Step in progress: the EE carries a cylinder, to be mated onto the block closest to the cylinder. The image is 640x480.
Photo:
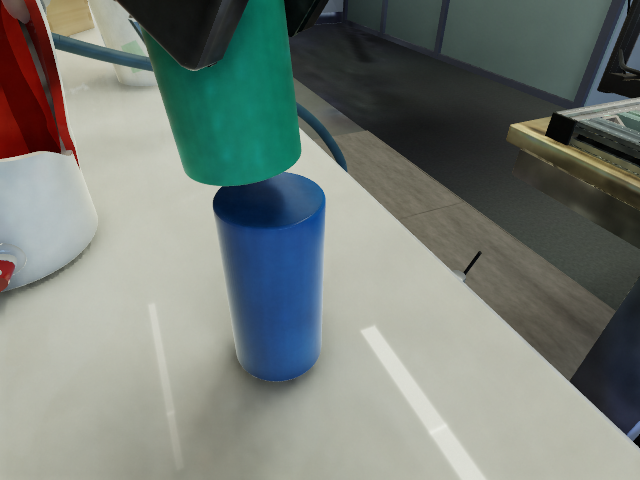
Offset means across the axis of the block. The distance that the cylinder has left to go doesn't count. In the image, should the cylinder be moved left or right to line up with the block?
Right
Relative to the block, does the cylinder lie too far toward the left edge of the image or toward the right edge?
It lies too far toward the left edge.
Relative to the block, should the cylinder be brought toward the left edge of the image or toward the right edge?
It should be brought toward the right edge.
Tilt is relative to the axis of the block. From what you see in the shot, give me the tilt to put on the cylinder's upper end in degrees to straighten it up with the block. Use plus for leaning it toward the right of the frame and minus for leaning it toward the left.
6°
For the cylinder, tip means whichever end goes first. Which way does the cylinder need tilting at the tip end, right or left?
Left
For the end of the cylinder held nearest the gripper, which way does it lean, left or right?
left
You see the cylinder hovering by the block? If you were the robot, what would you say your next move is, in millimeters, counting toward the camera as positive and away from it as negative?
+3 mm
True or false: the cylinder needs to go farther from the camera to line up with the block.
False
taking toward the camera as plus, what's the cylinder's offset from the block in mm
-3 mm
